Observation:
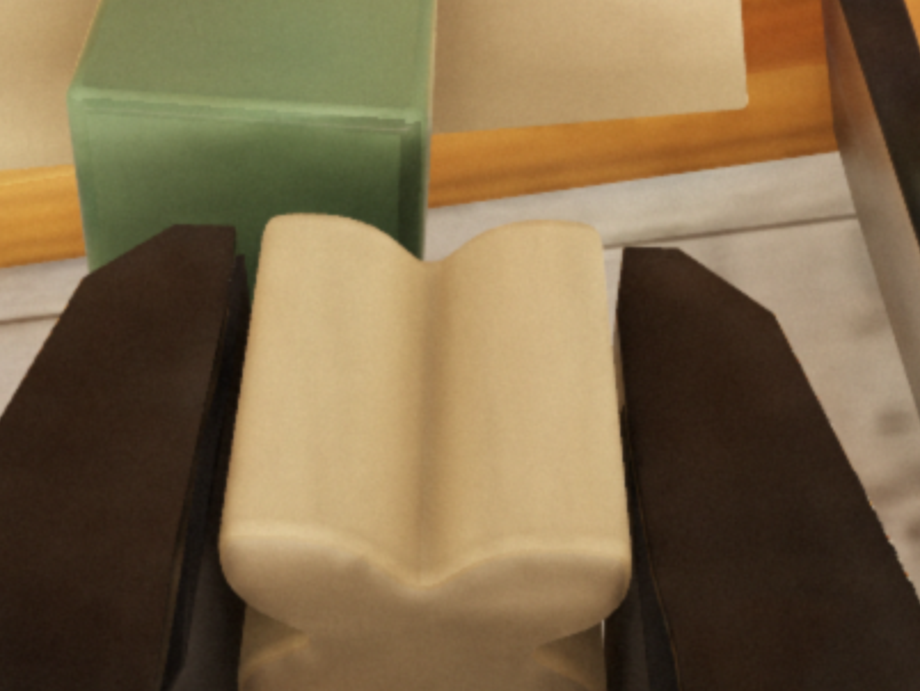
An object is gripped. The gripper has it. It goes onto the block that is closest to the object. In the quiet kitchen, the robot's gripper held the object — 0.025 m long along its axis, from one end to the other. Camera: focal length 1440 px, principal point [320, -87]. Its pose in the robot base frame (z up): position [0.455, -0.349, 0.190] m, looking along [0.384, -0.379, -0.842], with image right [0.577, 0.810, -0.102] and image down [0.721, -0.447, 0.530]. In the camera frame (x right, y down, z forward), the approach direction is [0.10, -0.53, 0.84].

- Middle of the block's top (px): [248, 245]
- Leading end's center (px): [429, 317]
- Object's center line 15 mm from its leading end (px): [424, 500]
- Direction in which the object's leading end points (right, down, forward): [0.08, -0.60, 0.79]
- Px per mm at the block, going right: 12.0
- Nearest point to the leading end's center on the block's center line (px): [232, 328]
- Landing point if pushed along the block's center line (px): [433, 233]
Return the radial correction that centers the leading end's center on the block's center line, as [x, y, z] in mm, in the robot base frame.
[-6.5, -14.1, 0.0]
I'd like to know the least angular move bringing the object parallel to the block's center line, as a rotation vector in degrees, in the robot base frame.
[-2, -5, 0]
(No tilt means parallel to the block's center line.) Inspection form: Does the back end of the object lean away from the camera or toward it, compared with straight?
The back end leans 5° away from the camera.
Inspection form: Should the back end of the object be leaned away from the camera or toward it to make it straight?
The back end should be leaned 5° toward the camera.
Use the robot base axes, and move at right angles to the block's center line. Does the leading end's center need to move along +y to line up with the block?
No
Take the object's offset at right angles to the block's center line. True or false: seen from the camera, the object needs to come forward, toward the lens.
False
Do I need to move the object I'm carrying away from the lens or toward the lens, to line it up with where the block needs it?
I need to move it away from the lens.
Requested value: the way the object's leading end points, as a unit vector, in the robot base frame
[-0.08, 0.03, -1.00]
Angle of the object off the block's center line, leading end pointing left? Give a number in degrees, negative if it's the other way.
+2
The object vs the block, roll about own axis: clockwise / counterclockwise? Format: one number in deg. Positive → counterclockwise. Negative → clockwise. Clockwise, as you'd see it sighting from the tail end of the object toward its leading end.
+1
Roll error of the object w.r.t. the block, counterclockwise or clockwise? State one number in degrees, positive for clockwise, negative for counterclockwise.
-1
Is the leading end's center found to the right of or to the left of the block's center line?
Right
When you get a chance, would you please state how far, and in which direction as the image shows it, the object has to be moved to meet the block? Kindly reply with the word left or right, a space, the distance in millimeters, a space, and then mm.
left 15.0 mm
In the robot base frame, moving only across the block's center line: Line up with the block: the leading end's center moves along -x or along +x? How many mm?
6.5 mm -x
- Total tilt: 5°
